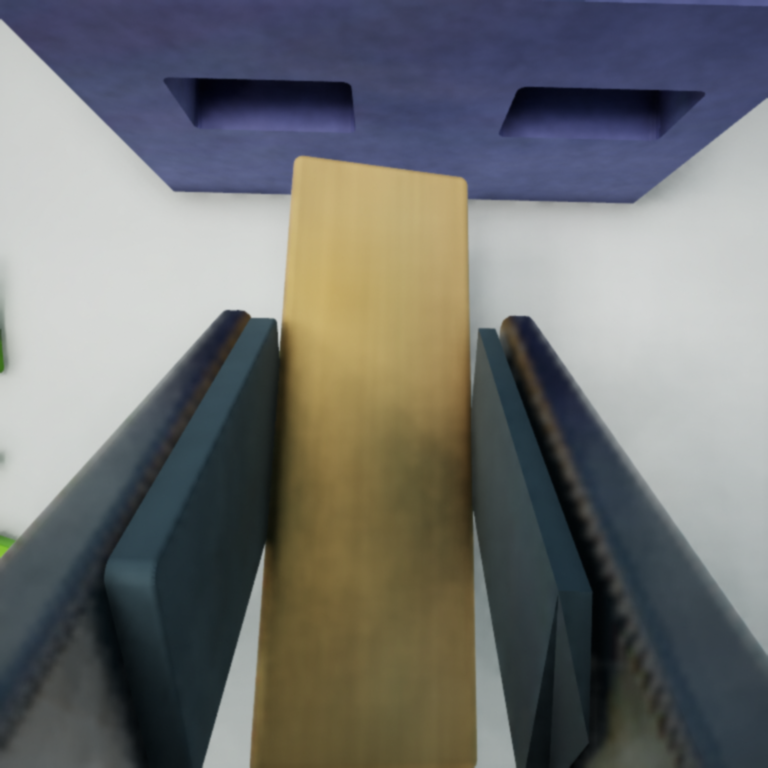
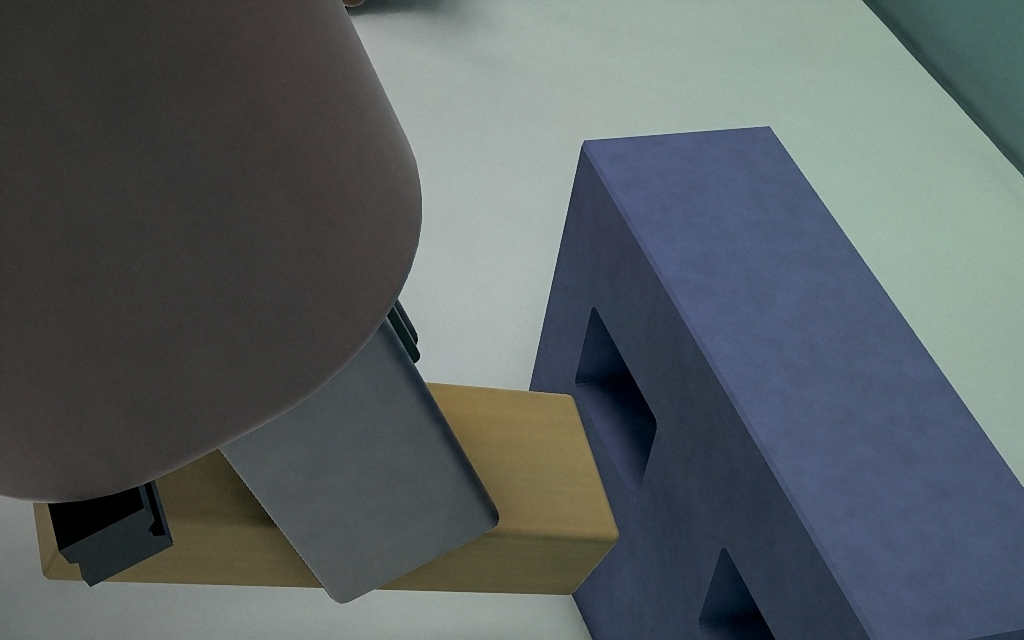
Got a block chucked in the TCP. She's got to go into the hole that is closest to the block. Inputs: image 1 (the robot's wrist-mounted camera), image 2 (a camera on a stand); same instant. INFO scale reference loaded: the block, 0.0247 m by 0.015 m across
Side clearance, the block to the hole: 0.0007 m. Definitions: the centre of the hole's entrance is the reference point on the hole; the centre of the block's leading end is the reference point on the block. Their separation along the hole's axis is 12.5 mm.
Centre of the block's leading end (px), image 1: (374, 193)
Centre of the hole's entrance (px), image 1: (266, 107)
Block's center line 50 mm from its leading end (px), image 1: (364, 535)
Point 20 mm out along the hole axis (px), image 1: (262, 239)
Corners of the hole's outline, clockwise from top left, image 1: (160, 77), (350, 82), (356, 133), (196, 128)
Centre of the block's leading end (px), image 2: (574, 494)
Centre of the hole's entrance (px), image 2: (614, 402)
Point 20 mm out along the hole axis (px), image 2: (486, 419)
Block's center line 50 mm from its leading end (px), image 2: (240, 474)
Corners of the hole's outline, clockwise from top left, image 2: (592, 303), (658, 423), (635, 505), (573, 384)
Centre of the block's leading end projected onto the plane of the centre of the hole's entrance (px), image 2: (655, 482)
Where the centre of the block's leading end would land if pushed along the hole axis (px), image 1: (377, 110)
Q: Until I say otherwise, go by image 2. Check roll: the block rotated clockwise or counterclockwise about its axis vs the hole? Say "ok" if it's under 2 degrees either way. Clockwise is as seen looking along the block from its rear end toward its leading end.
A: Clockwise
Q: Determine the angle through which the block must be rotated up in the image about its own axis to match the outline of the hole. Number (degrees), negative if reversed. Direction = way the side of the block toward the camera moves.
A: 10
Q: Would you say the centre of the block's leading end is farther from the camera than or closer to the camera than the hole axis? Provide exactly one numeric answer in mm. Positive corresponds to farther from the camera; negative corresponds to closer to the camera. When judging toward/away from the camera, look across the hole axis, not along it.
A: -11.2
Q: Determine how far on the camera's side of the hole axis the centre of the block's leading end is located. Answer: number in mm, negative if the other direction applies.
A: 11.2
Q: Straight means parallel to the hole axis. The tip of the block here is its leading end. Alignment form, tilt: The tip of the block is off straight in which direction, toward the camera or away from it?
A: The tip is off straight by 11° away from the camera.
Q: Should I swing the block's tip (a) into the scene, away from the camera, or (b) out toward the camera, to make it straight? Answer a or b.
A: b
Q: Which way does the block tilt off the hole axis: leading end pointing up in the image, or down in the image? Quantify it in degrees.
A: Down, 10 degrees
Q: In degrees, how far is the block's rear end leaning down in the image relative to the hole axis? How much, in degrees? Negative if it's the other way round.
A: -10
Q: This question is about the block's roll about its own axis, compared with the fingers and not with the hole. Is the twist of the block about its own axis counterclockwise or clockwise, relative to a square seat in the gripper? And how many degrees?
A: Clockwise, 11 degrees
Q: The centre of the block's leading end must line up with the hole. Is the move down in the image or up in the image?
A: Up
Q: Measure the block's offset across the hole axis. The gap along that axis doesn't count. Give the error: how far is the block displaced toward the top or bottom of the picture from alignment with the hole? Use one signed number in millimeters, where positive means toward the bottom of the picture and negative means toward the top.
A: +12.2 mm
